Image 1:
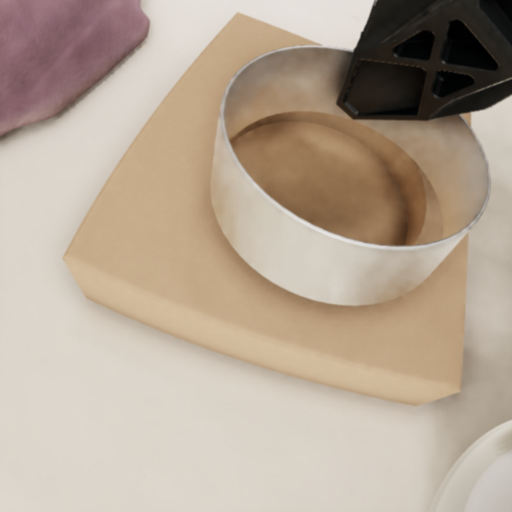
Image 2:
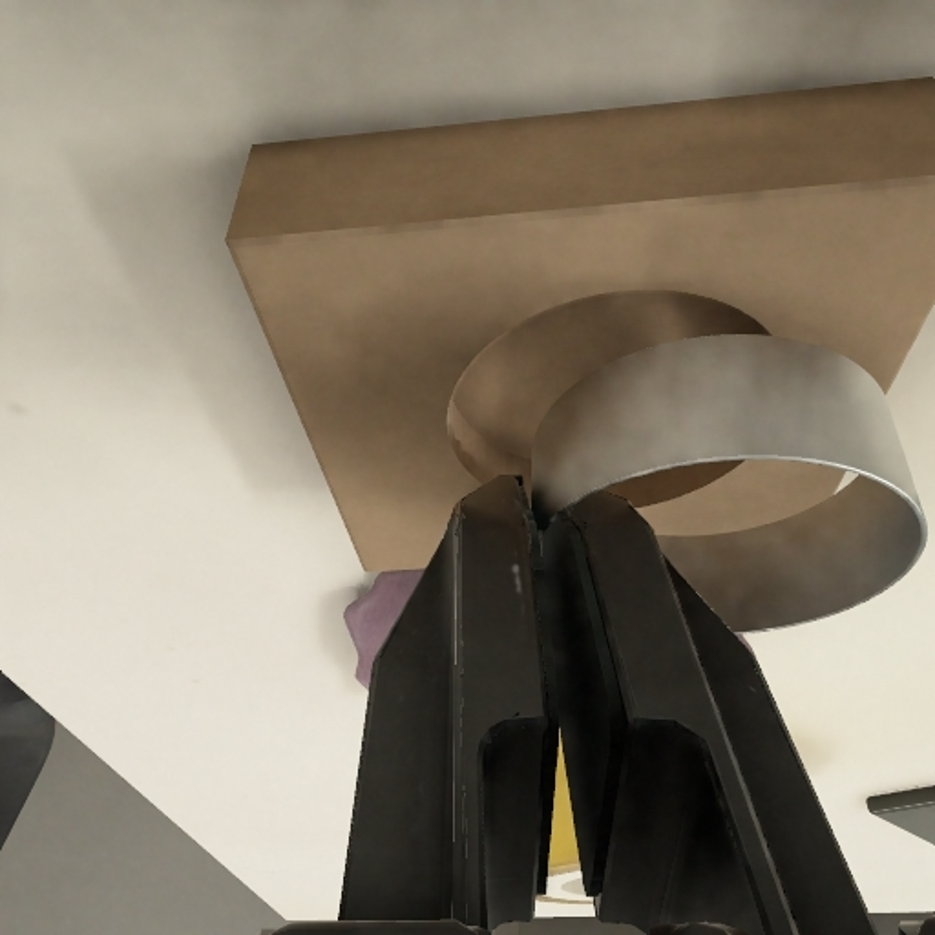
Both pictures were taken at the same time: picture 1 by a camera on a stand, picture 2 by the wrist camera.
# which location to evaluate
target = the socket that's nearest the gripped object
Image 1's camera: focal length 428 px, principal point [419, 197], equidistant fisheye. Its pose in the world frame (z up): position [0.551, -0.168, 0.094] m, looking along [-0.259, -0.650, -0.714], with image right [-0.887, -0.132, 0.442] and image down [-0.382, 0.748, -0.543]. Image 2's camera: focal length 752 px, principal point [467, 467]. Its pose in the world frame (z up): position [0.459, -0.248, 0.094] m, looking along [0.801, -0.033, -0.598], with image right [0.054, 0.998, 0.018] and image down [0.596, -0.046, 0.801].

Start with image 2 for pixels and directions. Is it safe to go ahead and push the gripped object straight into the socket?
Not yet. Swing the gripped object's back end 5° right, pivoting on its leading end. Move the gripped object 11 mm left. Then push it straight in.
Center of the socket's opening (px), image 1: [325, 173]
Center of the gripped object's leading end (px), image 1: [335, 192]
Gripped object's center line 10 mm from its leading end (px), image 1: [351, 156]
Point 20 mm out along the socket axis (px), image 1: [355, 112]
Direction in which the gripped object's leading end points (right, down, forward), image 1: [-0.42, 0.62, 0.66]
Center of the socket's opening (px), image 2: [613, 421]
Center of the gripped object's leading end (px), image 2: [701, 453]
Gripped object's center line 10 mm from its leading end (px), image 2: [709, 515]
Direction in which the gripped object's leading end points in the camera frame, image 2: [0.07, -0.82, 0.57]
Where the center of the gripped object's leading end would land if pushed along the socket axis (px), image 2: [689, 406]
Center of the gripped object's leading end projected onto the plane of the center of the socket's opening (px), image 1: [322, 216]
